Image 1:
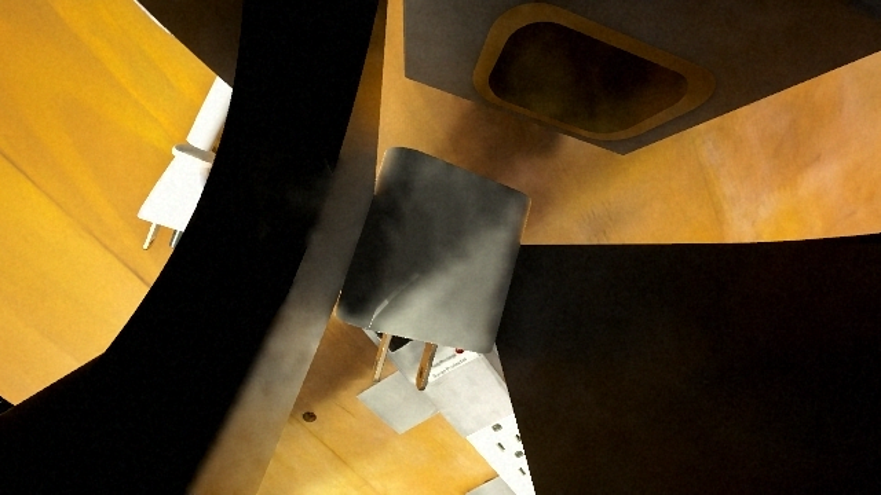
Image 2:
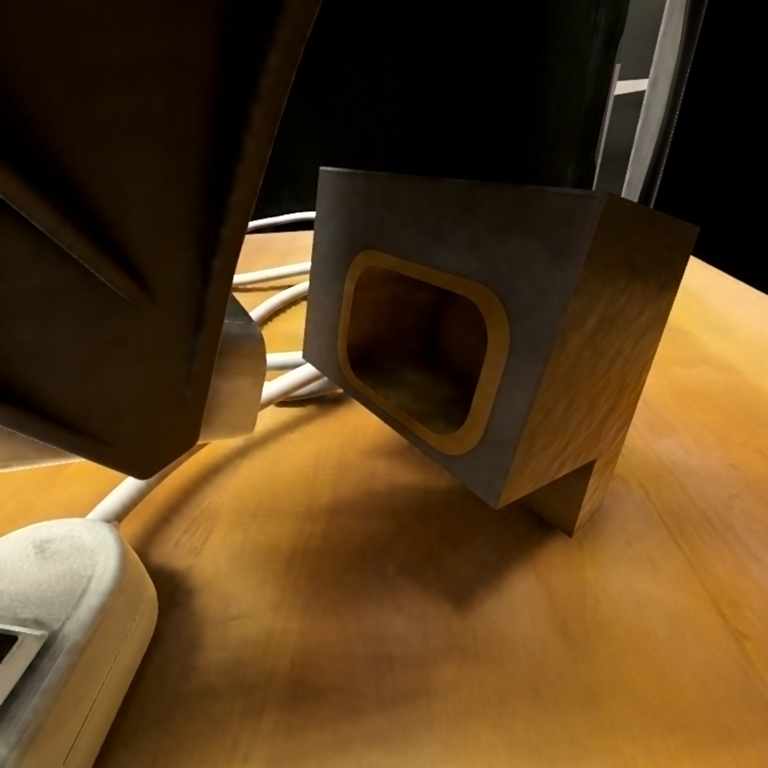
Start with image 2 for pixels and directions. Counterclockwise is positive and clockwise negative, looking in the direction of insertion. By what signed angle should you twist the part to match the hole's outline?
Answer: +8°

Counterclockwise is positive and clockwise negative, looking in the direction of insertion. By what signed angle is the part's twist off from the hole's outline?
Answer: -8°

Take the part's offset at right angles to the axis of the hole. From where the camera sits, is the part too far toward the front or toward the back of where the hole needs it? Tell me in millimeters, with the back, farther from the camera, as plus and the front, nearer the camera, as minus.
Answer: +25 mm

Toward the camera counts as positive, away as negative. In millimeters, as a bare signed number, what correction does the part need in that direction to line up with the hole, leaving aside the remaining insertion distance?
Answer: 25

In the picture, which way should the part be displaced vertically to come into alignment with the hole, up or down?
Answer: Down

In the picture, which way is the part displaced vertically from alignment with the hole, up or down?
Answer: Up

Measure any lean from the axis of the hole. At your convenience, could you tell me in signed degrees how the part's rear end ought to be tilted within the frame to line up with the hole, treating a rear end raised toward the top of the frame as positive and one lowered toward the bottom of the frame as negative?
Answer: -4°

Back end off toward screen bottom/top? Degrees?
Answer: Toward screen top, 4°
